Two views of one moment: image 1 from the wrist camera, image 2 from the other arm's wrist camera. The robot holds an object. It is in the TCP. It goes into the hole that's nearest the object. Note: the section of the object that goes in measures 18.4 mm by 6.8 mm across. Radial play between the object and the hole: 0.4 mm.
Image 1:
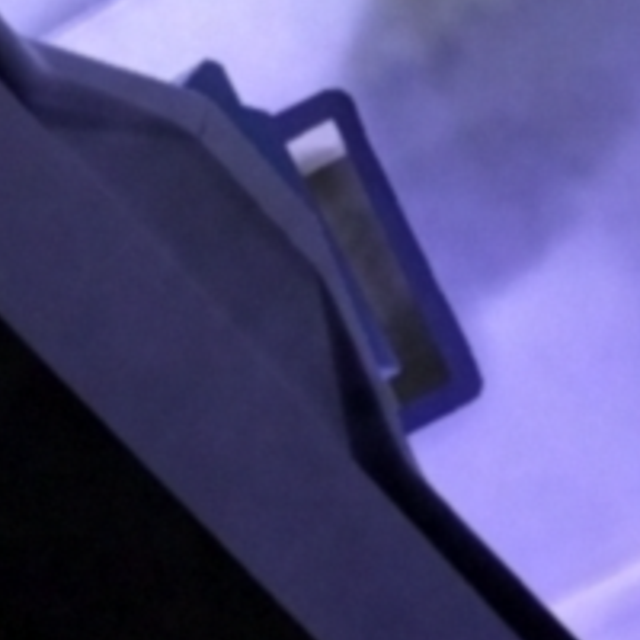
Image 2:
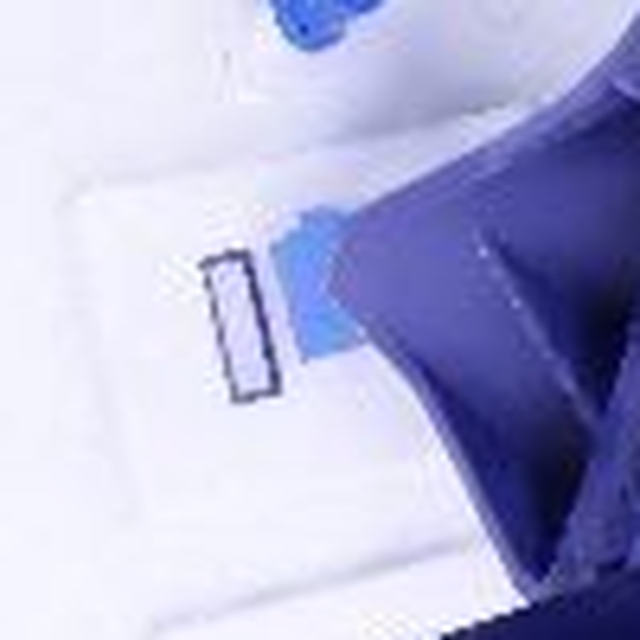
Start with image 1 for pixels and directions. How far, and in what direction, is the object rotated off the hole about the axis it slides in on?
2.8 degrees counterclockwise

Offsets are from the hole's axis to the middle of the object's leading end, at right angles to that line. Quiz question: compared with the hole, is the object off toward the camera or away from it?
Toward it

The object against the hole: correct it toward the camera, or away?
away

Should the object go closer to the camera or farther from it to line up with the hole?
Farther
